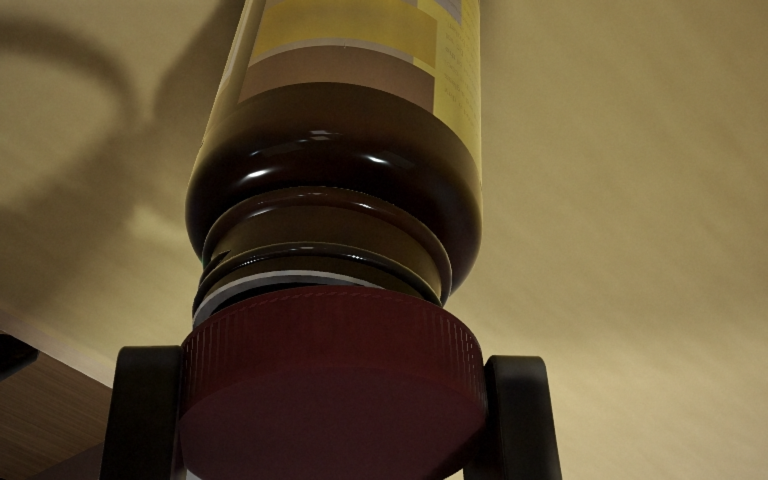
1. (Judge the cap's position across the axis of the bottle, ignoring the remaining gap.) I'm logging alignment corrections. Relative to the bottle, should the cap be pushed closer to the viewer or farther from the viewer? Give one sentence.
It should be pushed farther from the viewer.
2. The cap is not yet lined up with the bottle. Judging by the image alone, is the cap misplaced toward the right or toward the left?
Toward the right
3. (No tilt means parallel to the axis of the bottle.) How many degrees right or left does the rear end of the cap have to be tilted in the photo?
7° left.
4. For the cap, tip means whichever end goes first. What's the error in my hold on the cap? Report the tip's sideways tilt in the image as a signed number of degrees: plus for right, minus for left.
-7°
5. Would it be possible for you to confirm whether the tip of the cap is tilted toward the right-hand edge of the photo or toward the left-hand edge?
It is tilted toward the left-hand edge.
